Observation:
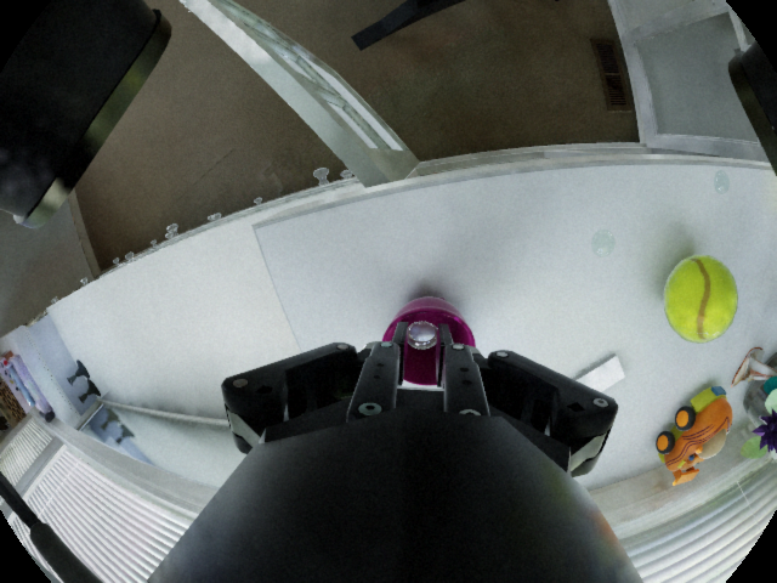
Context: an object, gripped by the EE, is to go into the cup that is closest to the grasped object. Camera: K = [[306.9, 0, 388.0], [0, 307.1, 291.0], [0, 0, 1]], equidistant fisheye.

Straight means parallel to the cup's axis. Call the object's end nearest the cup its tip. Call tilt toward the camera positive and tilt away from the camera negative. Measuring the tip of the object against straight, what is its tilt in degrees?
+8°
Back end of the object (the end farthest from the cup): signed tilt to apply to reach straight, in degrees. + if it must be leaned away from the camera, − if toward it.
-8°
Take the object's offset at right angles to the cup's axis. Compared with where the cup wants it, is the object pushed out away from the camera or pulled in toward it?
Pulled in
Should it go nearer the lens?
No
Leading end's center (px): (422, 332)
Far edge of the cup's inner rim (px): (426, 384)
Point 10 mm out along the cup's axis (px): (427, 361)
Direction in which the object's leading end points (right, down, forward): [0.11, -0.56, 0.82]
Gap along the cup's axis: 4.2 mm
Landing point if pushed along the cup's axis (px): (422, 328)
